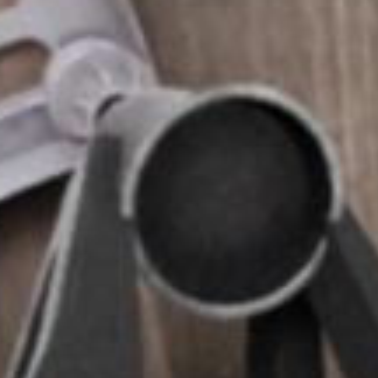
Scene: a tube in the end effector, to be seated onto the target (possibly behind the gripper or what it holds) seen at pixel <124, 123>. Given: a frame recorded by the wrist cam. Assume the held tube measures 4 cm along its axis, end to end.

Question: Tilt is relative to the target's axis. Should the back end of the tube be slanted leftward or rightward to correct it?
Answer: It should be slanted leftward.
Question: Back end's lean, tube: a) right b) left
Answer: a
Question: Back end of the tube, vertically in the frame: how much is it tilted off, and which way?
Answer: 6.8°, up
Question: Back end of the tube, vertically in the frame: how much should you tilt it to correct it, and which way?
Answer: 6.8°, down
